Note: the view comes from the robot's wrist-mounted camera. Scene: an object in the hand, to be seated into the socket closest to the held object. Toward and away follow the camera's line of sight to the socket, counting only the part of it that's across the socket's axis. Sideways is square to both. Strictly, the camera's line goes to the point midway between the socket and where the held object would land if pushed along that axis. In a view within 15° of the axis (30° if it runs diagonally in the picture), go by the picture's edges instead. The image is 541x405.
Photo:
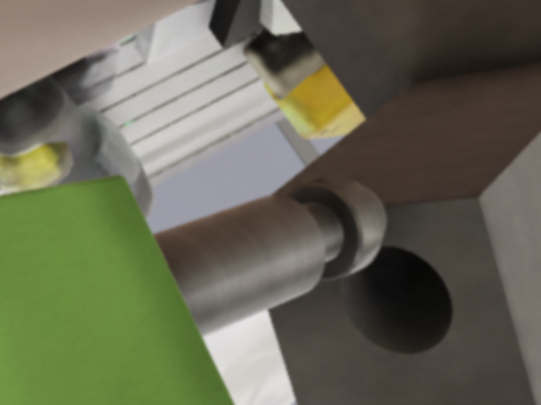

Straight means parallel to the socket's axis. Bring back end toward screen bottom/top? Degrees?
Toward screen bottom, 12°
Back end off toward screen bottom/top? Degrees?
Toward screen top, 12°
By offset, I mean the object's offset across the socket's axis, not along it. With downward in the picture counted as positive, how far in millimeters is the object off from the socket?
-8.6 mm
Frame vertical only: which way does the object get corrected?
Toward the bottom
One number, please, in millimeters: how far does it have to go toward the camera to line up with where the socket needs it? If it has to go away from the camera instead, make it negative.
-8.0 mm
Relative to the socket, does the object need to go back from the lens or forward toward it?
Back from the lens, 8.0 mm.
